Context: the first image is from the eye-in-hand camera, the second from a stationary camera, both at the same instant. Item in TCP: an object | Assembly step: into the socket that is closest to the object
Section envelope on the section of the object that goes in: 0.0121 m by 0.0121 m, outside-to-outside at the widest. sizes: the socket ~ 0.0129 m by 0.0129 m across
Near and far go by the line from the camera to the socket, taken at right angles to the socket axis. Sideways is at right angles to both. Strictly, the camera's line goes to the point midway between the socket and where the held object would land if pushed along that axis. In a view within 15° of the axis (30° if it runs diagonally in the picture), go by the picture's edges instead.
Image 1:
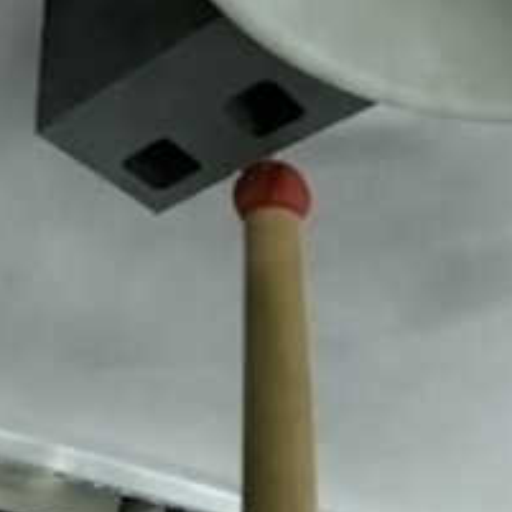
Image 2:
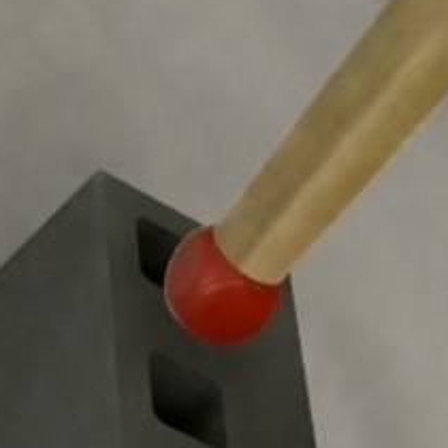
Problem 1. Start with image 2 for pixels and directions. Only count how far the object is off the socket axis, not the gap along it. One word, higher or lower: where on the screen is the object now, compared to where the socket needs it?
higher
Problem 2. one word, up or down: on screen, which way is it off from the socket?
up
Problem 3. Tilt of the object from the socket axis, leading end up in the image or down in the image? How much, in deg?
Down, 8°
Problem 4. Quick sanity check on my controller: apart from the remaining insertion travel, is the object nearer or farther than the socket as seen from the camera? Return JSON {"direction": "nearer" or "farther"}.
{"direction": "nearer"}
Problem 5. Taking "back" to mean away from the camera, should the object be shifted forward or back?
back
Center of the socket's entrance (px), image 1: [262, 109]
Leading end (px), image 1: [270, 171]
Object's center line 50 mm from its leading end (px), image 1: [278, 405]
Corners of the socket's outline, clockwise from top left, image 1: [215, 106], [269, 76], [309, 113], [256, 140]
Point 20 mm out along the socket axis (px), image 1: [270, 184]
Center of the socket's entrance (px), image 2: [187, 400]
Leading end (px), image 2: [195, 317]
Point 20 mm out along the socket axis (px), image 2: [286, 314]
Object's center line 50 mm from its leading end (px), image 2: [431, 30]
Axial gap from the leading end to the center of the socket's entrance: 10.0 mm
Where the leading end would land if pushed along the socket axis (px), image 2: [147, 360]
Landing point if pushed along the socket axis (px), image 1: [267, 135]
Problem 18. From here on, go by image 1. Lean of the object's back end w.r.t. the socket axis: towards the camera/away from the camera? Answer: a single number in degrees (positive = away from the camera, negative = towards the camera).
7
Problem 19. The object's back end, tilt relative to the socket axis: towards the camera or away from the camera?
Away
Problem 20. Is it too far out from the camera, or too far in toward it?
Too far out from the camera, 7.5 mm.
